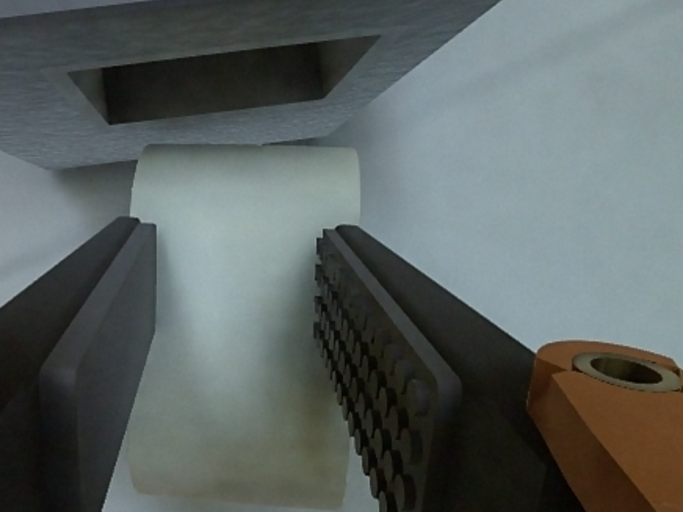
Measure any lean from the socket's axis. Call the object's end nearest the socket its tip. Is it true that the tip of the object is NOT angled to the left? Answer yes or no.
yes
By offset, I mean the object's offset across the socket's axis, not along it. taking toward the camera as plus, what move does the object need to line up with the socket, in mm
+25 mm
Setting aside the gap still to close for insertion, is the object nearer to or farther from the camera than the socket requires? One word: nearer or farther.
farther
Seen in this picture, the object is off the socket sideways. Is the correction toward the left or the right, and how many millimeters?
Toward the left, 4 mm
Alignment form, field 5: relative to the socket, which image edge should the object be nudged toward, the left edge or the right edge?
Left edge
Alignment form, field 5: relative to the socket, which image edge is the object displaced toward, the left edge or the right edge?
Right edge
